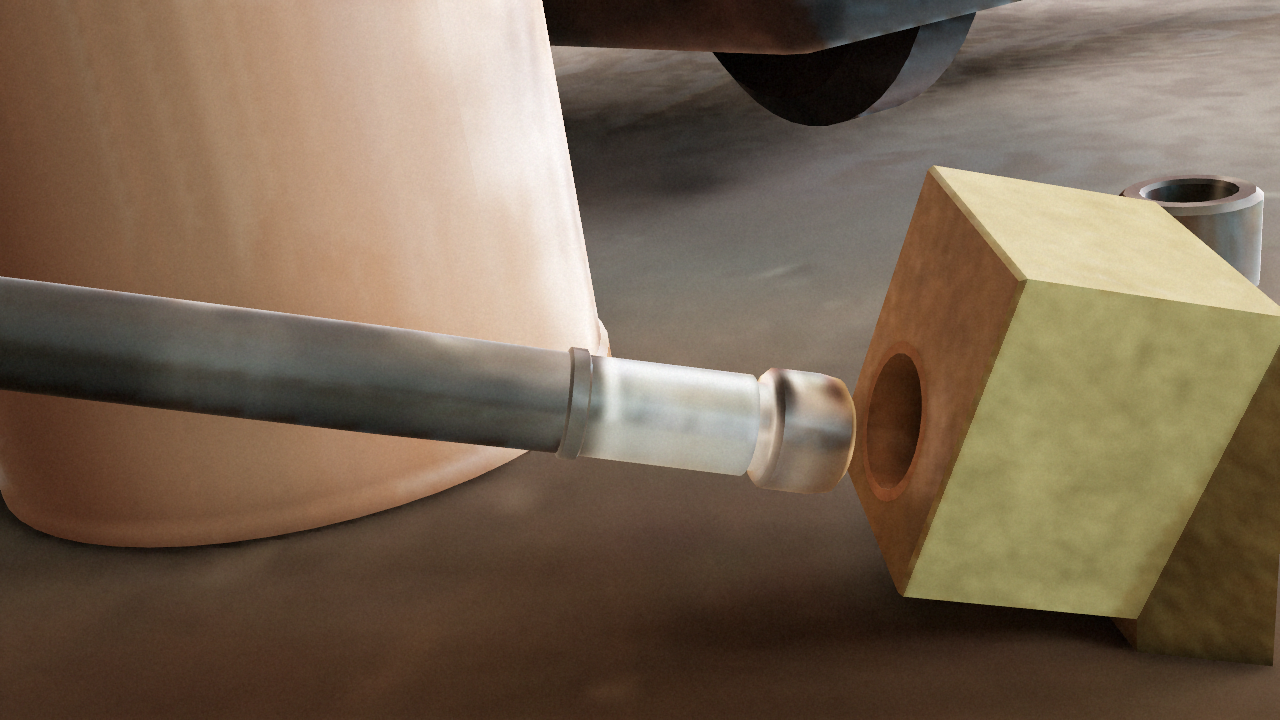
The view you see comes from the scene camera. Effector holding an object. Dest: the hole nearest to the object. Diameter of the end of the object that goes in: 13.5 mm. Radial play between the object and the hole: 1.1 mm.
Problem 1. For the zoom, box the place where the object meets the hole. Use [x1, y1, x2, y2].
[290, 30, 980, 720]
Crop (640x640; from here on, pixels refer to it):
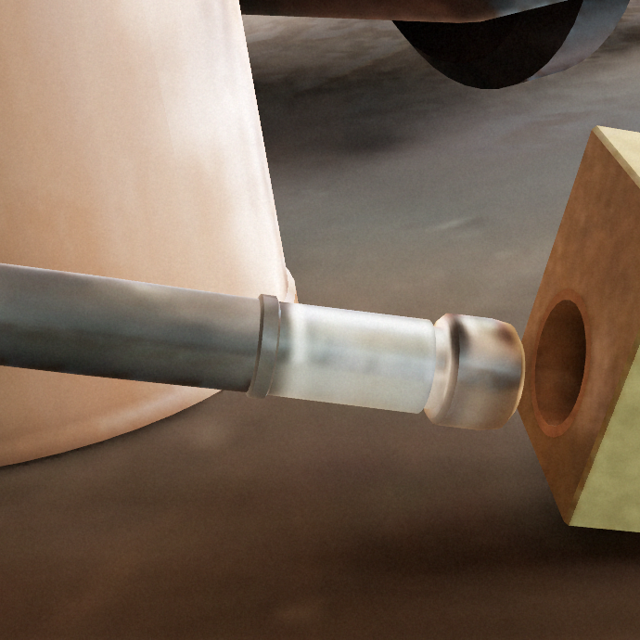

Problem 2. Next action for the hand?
Move the object 2.5 mm toward the top of the picture and 1.6 mm to the far side. Then slide it straight in.

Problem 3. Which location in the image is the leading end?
(509, 377)

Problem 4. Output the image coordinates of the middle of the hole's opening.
(559, 362)

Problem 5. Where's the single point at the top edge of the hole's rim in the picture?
(566, 299)

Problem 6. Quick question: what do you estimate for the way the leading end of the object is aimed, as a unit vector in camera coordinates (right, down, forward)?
[0.98, 0.13, 0.18]

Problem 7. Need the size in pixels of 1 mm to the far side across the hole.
3.1

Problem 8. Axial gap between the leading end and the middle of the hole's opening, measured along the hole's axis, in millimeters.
6.8 mm

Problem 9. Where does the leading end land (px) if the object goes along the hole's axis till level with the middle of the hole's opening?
(561, 383)
